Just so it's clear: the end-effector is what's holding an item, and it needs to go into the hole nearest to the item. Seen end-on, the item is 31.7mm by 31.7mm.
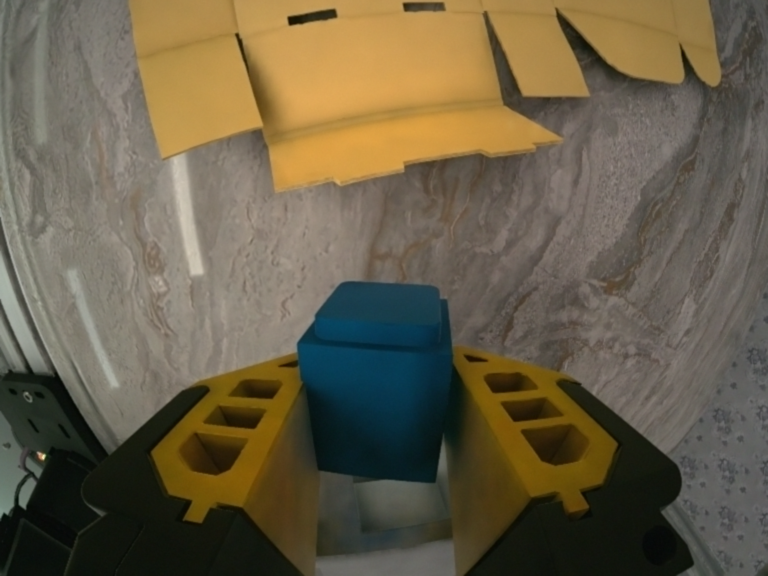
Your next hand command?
Swing the item's tail end 8° closer to the camera, pivoting on its leading end. Roll it 17° counterclockwise, as seen from its tail end. Move the item 8.0 mm right. Then push it straight in.
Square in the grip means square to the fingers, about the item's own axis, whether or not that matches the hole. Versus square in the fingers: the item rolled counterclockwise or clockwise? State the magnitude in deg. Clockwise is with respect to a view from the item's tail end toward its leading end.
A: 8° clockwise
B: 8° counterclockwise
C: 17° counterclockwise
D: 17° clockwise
A
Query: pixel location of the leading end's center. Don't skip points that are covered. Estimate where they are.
(381, 438)
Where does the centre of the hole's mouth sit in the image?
(405, 480)
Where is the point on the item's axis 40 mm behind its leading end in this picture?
(383, 311)
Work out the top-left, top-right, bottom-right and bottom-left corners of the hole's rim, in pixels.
(348, 447), (440, 435), (469, 513), (360, 532)
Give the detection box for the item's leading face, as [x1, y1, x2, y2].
[312, 401, 436, 484]
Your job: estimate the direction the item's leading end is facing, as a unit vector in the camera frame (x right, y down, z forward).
[-0.01, 0.95, 0.32]
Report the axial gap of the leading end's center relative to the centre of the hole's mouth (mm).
22.4 mm
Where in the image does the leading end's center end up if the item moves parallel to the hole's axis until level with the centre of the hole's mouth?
(381, 478)
